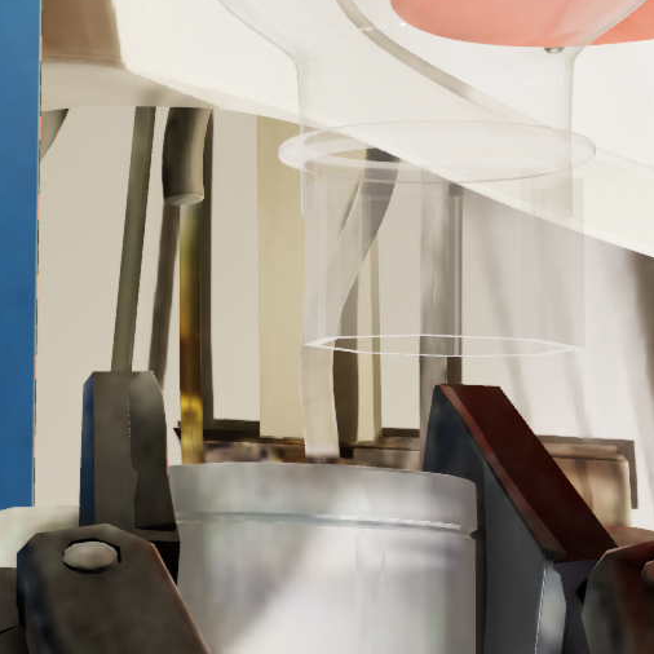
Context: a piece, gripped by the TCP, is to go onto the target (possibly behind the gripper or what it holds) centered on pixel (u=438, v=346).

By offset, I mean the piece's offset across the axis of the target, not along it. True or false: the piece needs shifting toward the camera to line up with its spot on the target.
False
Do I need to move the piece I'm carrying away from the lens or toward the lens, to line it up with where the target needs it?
I need to move it away from the lens.
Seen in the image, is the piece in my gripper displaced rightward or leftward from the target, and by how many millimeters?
Leftward, 12 mm
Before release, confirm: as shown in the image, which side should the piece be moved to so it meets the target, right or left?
Right
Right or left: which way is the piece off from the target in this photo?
It's off to the left.
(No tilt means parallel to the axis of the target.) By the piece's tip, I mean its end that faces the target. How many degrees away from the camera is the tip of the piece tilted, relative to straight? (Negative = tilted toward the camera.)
5°
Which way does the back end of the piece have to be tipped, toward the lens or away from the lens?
Away from the lens
